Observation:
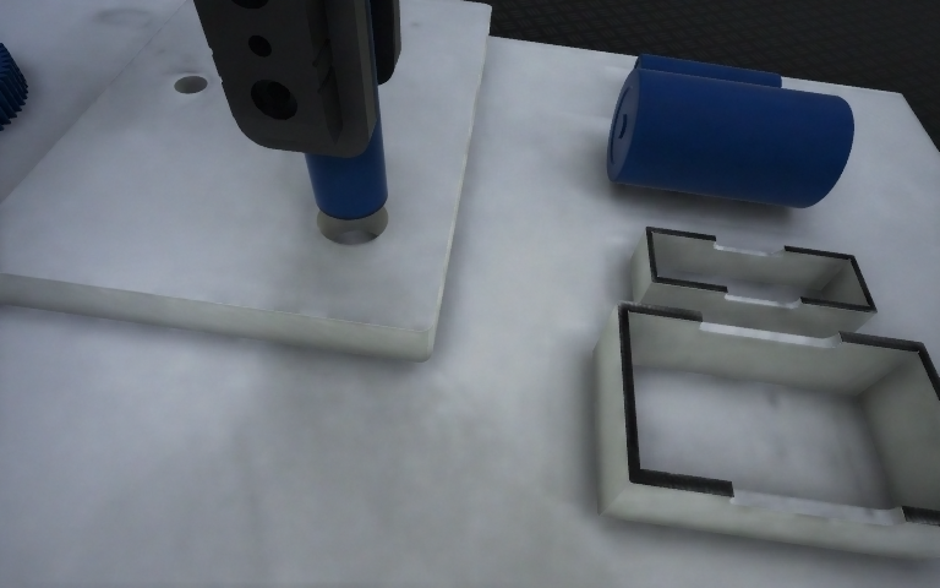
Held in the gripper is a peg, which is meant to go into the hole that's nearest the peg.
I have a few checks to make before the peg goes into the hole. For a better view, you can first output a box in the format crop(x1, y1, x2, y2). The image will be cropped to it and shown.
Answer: crop(220, 120, 460, 360)
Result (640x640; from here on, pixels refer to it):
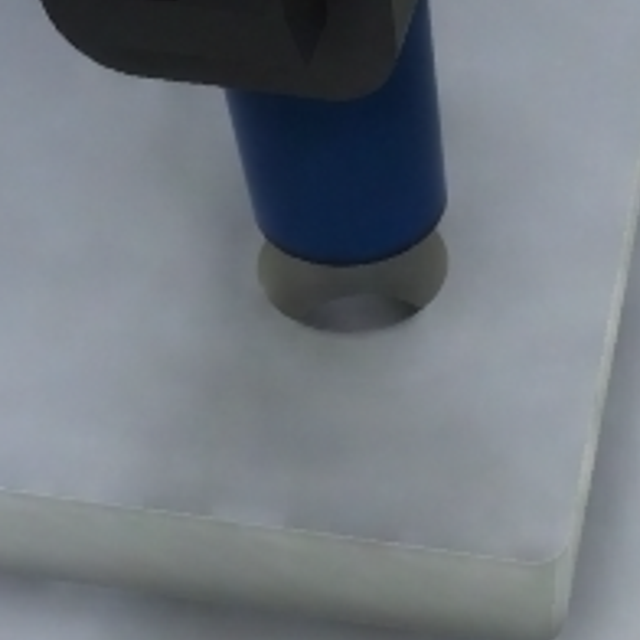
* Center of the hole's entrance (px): x=353, y=261
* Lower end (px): x=351, y=202
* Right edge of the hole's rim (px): x=446, y=253
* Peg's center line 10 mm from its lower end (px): x=335, y=104
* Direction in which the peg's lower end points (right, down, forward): [-0.05, 0.60, 0.80]
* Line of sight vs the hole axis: 45°
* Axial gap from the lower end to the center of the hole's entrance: 15 mm

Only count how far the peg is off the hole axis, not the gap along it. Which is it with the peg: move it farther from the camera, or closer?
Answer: Move it farther from the camera, 8 mm.

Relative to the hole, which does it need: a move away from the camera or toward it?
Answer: away
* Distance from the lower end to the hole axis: 8 mm
